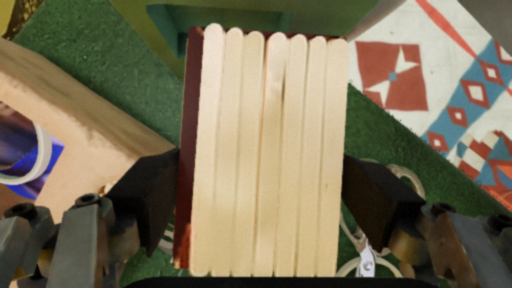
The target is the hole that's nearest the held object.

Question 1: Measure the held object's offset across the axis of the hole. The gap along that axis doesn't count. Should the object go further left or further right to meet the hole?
left

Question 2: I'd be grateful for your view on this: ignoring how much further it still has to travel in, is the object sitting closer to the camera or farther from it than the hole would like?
closer

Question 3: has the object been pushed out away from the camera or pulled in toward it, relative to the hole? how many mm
pulled in toward the camera, 13.2 mm

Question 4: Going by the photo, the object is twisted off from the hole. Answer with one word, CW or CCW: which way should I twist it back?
CW

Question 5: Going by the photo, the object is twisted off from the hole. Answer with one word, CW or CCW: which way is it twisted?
CCW
